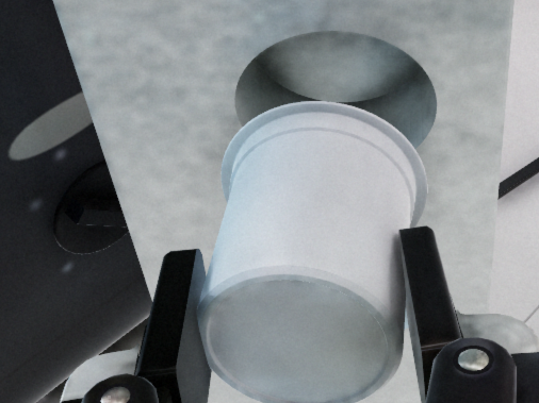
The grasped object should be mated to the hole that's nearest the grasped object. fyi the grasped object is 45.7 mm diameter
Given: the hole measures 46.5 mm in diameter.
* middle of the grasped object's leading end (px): (324, 182)
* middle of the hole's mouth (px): (335, 107)
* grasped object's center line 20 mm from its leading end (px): (313, 245)
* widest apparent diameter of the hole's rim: 202 px
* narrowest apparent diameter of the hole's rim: 142 px
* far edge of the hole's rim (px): (331, 174)
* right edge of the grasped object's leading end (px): (427, 193)
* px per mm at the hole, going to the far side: 3.1
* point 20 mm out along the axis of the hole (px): (331, 173)
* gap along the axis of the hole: 17.2 mm
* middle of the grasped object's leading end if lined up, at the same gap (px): (332, 163)
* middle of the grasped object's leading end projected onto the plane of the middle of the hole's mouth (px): (327, 126)

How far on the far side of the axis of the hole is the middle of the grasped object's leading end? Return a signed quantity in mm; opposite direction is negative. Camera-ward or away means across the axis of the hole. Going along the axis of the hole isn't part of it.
6.5

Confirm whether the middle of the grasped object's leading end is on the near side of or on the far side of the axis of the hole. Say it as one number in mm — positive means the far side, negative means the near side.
6.5

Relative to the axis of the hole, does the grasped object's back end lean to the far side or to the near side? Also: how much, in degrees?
9 deg to the near side

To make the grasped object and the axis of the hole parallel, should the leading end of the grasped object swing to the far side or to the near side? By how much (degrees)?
9 deg to the near side

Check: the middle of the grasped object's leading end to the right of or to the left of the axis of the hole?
left

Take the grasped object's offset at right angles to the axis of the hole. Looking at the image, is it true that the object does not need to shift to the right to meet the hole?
No

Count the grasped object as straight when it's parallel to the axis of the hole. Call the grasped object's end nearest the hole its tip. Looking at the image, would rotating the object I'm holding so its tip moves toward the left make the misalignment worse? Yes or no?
No
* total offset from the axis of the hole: 6.6 mm
